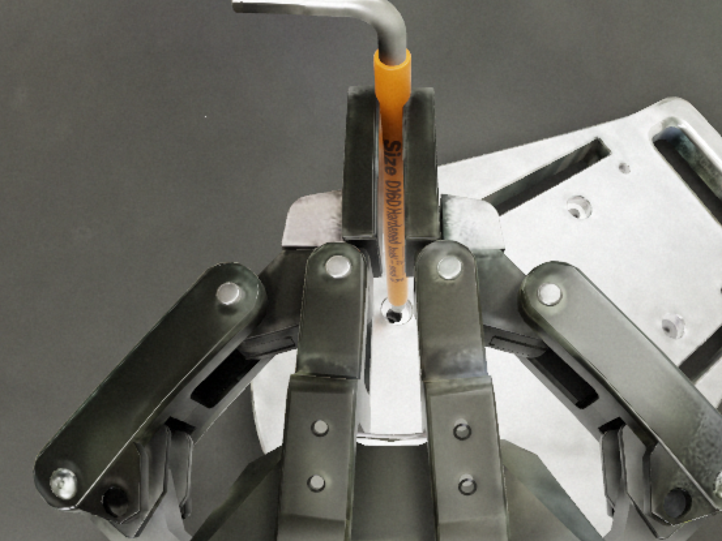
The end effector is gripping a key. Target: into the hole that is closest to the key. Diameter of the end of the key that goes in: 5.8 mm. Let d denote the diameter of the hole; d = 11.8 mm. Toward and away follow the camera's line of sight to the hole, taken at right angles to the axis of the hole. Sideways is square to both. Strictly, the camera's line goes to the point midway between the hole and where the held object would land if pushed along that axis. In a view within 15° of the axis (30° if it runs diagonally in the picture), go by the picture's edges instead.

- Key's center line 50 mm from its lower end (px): (396, 252)
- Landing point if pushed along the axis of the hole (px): (397, 308)

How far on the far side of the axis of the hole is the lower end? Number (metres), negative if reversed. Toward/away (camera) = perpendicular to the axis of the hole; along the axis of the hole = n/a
0.000

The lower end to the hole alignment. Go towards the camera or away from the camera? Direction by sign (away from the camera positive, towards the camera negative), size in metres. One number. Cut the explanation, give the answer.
0.000
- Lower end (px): (398, 307)
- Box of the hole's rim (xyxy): [382, 295, 412, 323]
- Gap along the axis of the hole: 0.001 m
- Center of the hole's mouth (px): (397, 309)

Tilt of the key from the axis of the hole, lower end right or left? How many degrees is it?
Right, 10°

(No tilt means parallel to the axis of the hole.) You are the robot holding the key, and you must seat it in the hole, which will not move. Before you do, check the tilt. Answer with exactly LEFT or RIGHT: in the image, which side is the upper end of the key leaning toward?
LEFT
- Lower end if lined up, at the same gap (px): (397, 308)
